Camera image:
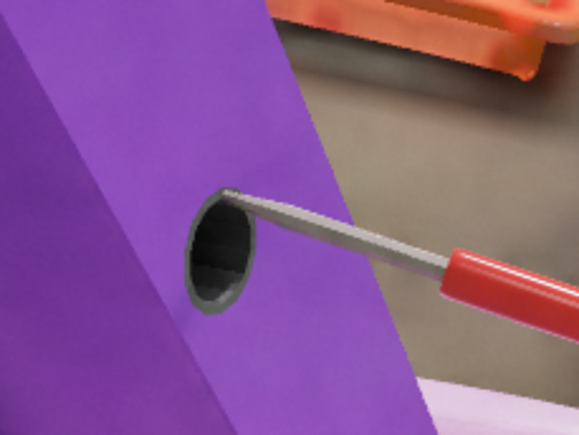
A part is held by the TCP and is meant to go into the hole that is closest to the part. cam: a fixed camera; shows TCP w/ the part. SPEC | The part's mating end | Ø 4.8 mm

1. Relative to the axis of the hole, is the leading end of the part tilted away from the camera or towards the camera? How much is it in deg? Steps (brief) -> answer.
If it were straight, the part would be seen about 57° from end-on
It's seen about 78° from end-on
Its tail end leans 78 - 57 = 21° away from the camera, so its leading end points towards the camera
Answer: 21 degrees towards
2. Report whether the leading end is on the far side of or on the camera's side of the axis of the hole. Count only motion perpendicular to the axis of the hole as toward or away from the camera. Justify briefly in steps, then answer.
Leading end at x=223, y=195, hole at x=221, y=251
Gap along the axis ≈ 1.1 mm
Pushed straight in, it lands at x=213, y=193
Its miss has a component of 17.7 px towards the camera
Scale that way ≈ 5.79 px/mm
Offset = 17.7 / 5.79 = 3.1 mm
Answer: camera's side
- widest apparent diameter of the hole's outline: 108 px
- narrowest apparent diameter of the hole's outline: 58 px
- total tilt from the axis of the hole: 22 degrees
